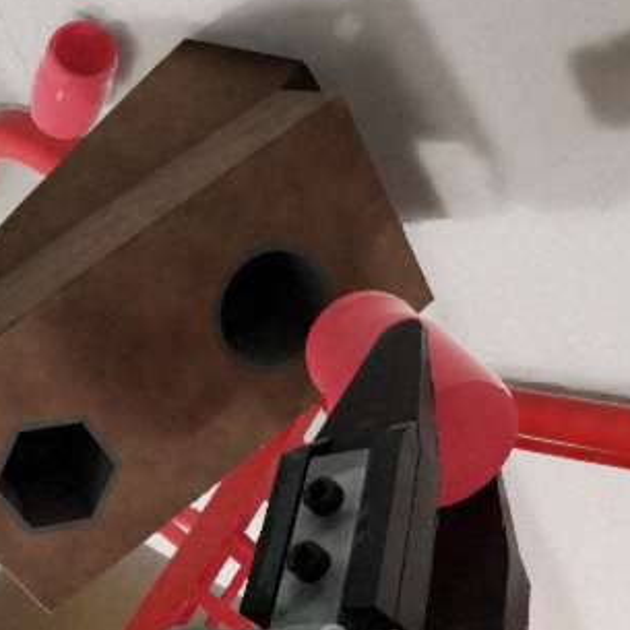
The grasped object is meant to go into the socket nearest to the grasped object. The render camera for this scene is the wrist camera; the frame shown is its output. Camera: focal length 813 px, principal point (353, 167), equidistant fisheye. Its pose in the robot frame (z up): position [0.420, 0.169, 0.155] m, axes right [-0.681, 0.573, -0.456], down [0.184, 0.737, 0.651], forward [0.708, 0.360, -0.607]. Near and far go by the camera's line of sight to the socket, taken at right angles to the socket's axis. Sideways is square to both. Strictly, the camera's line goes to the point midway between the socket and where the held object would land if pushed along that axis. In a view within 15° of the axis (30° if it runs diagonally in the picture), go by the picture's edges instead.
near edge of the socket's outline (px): (227, 285)

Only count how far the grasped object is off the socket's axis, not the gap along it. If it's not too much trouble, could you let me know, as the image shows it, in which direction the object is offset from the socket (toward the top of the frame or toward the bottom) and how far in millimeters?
Toward the top of the frame, 1.9 mm

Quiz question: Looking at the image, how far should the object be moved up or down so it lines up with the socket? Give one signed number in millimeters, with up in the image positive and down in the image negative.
-1.9 mm

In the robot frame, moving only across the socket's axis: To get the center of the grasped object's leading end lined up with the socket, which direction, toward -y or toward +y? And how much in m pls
0.0004 m +y

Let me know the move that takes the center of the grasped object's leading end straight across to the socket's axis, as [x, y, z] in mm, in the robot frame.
[0.6, 0.4, 1.7]

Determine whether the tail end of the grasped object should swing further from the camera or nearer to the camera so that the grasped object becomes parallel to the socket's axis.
further

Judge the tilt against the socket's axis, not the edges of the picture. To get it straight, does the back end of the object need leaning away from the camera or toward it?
Away from the camera
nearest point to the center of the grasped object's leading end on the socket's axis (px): (354, 349)
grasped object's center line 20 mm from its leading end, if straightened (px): (420, 370)
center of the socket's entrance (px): (273, 309)
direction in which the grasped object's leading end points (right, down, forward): [-0.38, -0.26, 0.88]
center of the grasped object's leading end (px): (359, 342)

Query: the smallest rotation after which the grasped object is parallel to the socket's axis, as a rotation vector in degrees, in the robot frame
[-2, -14, 0]

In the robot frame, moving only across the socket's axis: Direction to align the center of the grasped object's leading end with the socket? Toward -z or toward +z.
+z

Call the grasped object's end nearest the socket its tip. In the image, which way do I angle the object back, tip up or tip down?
Tip down

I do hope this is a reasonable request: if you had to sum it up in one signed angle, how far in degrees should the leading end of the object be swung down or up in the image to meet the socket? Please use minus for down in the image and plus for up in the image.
-14°
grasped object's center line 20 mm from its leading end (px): (401, 389)
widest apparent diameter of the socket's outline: 119 px
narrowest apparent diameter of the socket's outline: 100 px
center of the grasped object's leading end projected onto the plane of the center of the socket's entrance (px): (278, 302)
